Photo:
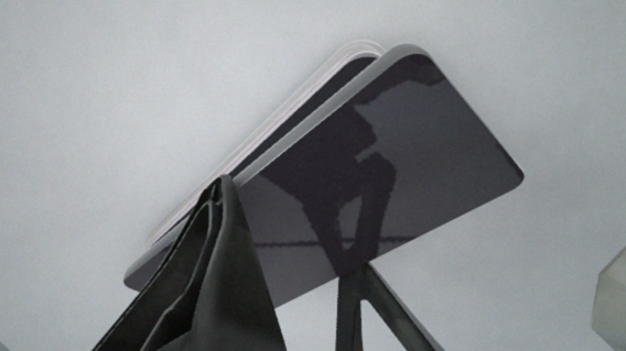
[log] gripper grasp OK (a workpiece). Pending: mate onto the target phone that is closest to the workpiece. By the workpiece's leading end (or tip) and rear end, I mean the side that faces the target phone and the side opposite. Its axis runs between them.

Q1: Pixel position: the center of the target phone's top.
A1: (290, 210)

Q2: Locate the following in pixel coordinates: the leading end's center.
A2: (290, 224)

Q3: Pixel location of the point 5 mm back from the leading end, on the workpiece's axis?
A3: (290, 234)

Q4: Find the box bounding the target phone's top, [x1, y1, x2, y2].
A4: [140, 41, 474, 305]

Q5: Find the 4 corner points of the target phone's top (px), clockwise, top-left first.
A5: (140, 254), (367, 41), (474, 156), (246, 305)

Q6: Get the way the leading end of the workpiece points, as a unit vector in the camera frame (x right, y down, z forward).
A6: [0.00, -0.60, 0.80]

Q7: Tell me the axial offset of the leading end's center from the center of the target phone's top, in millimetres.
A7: 9 mm

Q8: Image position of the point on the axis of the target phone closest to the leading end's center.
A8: (291, 224)

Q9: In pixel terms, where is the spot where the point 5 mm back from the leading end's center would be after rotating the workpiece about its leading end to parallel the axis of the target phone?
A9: (291, 233)

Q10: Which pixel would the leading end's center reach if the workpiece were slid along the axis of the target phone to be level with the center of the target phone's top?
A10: (288, 210)

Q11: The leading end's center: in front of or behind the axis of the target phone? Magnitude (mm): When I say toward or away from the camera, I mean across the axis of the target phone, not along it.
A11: 0 mm

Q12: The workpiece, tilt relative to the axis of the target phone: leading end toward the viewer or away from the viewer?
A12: toward

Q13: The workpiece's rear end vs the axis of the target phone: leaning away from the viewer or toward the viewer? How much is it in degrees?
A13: away, 5 deg

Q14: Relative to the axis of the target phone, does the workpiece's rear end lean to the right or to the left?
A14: left
